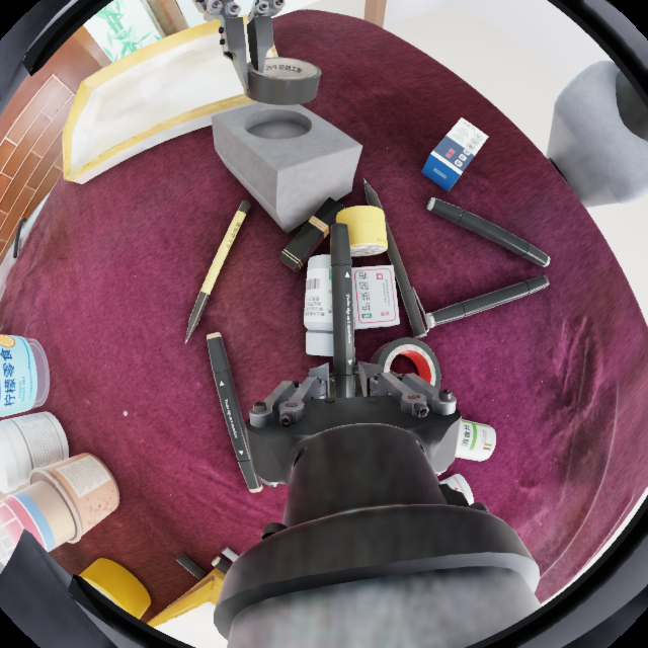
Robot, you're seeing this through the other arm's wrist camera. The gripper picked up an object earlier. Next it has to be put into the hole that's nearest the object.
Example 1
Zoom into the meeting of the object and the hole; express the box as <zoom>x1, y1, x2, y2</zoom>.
<zoom>200, 30, 350, 180</zoom>
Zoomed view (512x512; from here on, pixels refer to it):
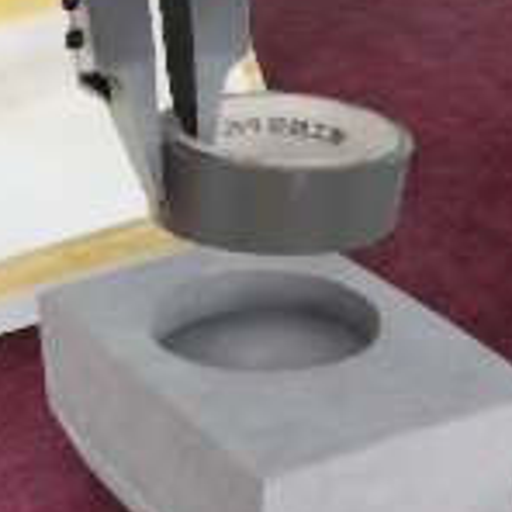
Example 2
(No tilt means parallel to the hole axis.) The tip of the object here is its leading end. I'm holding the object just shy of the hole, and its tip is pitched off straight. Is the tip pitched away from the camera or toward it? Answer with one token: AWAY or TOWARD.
AWAY
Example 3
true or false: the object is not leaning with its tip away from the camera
false
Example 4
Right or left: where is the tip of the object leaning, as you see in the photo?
left
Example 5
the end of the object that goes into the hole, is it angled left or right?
left
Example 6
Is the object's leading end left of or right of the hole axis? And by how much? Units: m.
0.000 m
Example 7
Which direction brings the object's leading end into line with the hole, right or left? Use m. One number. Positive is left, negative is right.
0.000
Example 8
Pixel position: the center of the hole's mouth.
(263, 316)
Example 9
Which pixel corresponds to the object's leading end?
(271, 206)
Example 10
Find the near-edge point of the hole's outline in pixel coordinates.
(260, 372)
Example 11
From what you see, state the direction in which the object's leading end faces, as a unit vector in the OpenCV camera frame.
[-0.19, 0.37, 0.91]
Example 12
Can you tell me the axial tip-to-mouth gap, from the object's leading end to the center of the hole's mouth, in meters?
0.031 m
